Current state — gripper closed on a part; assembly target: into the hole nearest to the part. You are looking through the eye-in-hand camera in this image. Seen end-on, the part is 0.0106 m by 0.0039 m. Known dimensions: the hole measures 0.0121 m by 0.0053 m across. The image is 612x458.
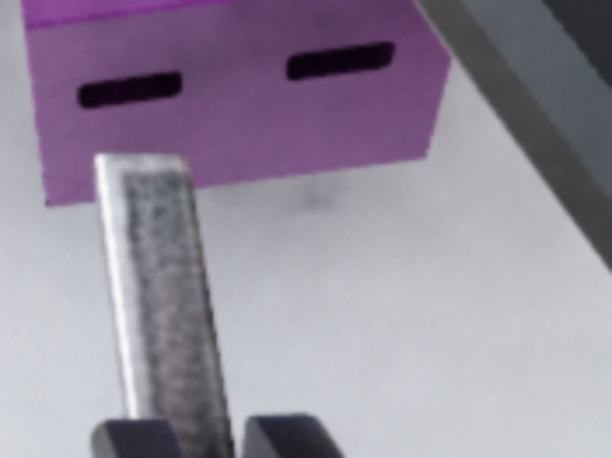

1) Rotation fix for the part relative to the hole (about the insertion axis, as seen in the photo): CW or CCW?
CCW
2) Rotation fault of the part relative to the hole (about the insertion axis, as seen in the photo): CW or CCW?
CW
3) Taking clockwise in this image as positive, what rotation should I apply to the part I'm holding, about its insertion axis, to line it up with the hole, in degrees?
-13°
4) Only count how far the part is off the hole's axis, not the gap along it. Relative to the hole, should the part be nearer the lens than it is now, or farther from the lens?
Farther
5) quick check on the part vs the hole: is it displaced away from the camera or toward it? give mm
toward the camera, 2.1 mm
